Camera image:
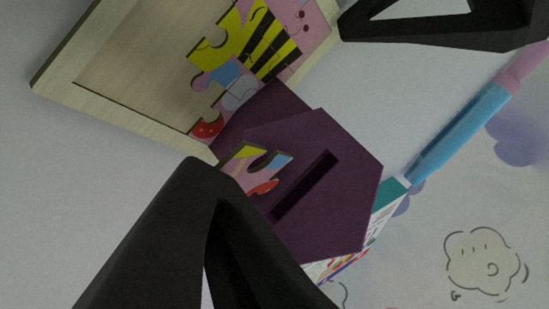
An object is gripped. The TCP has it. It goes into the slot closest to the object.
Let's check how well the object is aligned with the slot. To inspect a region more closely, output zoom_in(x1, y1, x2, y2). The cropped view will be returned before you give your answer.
zoom_in(180, 80, 380, 280)
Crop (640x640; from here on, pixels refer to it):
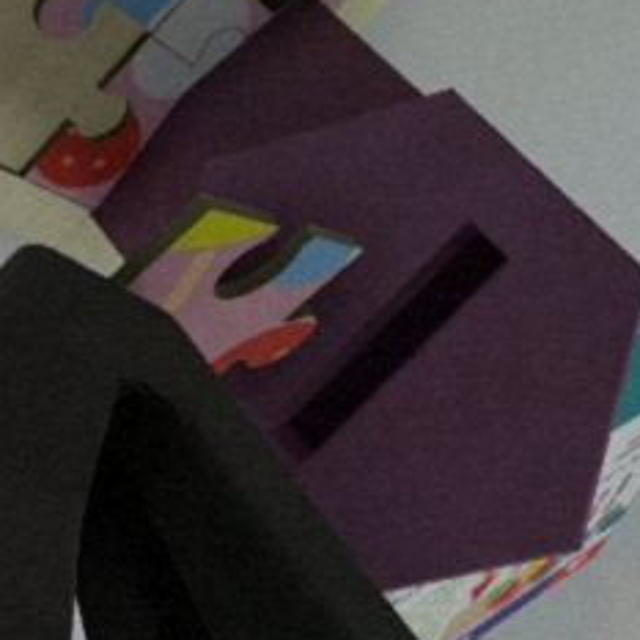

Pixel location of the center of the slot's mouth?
(381, 346)

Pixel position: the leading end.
(296, 336)

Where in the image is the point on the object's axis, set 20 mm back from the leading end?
(201, 330)

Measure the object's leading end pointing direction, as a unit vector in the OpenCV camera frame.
[0.45, 0.10, 0.89]

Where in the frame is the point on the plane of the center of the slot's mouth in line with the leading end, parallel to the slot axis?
(302, 336)

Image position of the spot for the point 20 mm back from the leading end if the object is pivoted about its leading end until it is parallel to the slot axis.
(245, 335)

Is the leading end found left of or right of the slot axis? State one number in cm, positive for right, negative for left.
-0.90

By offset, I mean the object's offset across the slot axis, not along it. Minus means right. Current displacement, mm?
9.0 mm

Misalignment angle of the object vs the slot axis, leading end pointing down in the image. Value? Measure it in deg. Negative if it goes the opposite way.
+1

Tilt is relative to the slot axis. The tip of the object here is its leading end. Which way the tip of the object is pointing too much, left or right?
It points too much to the right.

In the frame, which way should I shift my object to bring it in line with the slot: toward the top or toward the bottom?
bottom

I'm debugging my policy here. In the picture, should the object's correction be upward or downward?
Downward

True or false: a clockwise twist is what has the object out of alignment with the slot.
True
